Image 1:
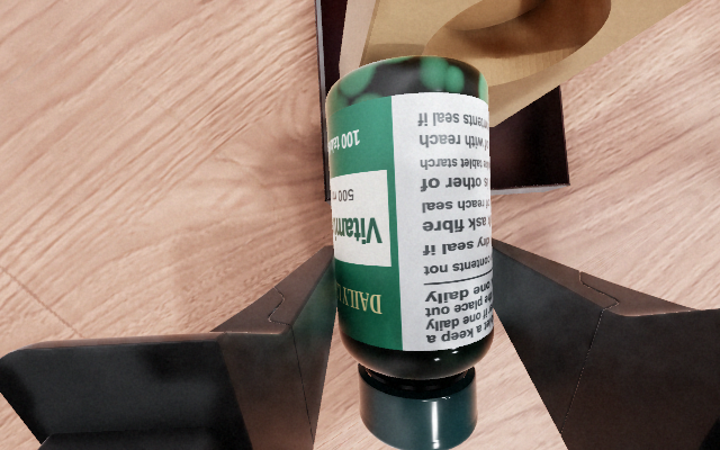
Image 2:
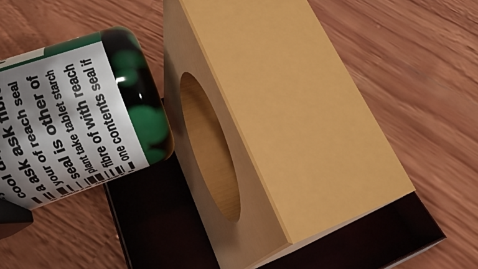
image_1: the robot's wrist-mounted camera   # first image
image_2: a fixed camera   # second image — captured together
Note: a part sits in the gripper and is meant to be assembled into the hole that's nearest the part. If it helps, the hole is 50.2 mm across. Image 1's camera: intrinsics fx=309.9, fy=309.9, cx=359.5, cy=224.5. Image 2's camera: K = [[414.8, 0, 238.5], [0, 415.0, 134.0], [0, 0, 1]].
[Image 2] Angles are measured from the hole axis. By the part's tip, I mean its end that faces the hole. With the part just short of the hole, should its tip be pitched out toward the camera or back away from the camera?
Back away from the camera

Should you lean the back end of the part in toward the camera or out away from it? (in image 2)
toward

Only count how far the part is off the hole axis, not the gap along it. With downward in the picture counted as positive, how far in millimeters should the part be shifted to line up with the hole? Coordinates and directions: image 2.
+24 mm

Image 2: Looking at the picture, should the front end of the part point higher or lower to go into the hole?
lower

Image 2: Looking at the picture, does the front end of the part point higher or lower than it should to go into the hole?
higher

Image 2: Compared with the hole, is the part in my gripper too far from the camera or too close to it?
It's too far from the camera.

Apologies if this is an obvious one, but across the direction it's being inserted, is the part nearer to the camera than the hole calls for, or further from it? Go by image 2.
further
